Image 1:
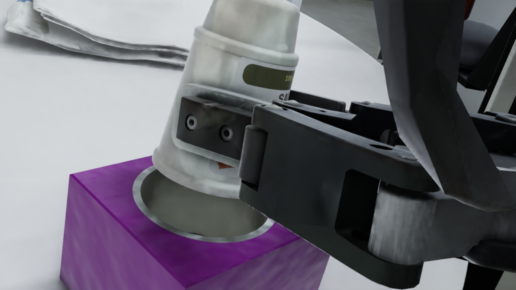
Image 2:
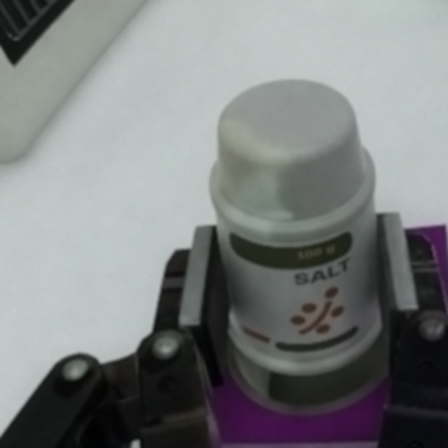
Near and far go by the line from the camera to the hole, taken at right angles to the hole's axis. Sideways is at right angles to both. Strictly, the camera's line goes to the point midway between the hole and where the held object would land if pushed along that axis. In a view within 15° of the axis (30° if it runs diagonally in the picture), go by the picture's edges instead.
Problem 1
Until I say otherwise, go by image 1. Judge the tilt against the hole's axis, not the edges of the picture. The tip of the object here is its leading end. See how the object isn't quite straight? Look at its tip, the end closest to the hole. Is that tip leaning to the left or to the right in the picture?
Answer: Left

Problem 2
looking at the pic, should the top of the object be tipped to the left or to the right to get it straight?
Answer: left

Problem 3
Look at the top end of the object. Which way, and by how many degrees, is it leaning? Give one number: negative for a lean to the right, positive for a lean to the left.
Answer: -2.2°

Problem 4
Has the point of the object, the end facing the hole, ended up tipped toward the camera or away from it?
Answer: Toward the camera
